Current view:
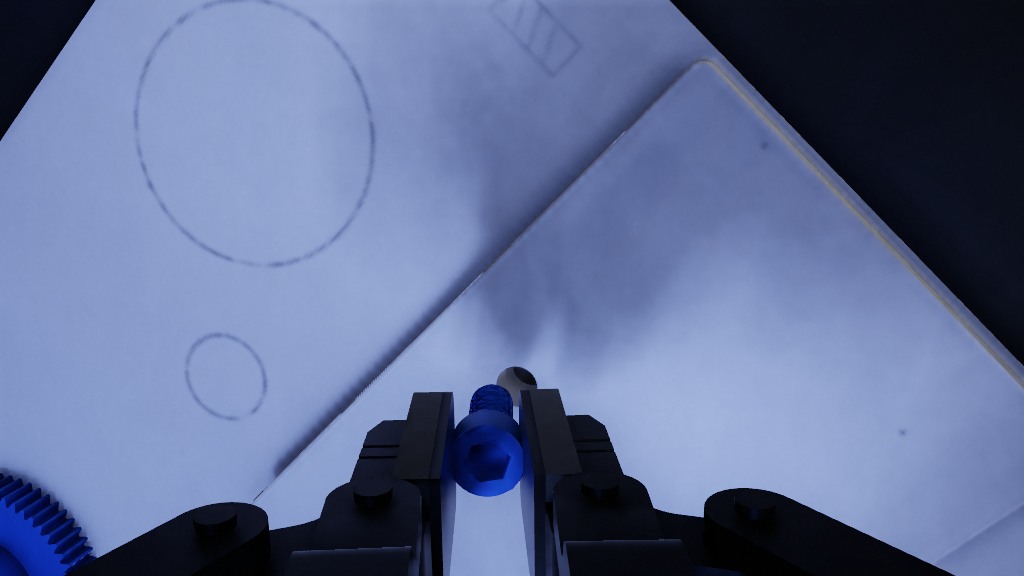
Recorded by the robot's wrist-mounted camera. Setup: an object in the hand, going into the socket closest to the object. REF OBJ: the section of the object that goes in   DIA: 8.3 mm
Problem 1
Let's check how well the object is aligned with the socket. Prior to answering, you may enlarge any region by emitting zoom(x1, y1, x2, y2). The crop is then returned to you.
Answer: zoom(360, 290, 550, 480)
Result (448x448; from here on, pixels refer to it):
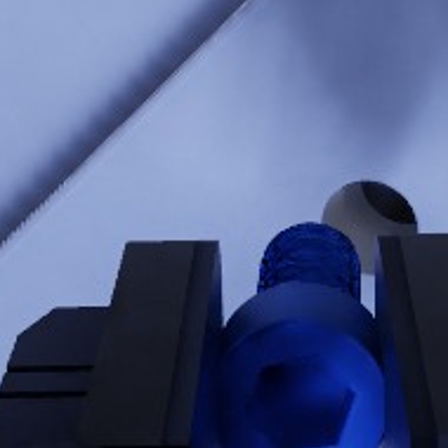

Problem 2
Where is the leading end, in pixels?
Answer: [310, 267]

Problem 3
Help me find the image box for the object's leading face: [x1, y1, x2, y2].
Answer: [260, 220, 360, 314]

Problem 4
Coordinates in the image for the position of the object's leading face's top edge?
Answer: [310, 219]

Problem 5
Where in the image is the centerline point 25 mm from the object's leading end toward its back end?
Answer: [299, 388]

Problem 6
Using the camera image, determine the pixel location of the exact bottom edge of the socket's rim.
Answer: [369, 274]

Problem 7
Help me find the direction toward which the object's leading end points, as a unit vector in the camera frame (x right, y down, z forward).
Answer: [0.01, -0.22, 0.97]

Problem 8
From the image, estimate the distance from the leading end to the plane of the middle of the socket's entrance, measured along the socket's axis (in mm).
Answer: 18 mm

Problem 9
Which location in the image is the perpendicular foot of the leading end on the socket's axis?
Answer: [316, 300]

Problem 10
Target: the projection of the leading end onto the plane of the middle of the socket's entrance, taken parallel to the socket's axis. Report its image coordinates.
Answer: [364, 197]

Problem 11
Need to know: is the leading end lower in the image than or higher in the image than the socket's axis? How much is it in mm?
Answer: higher, 3 mm

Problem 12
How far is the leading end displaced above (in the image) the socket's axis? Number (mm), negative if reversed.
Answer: 3

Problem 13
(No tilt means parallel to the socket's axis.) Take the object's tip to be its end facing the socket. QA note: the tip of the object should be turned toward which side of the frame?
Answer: Right

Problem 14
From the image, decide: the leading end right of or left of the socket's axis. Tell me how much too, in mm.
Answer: 0 mm
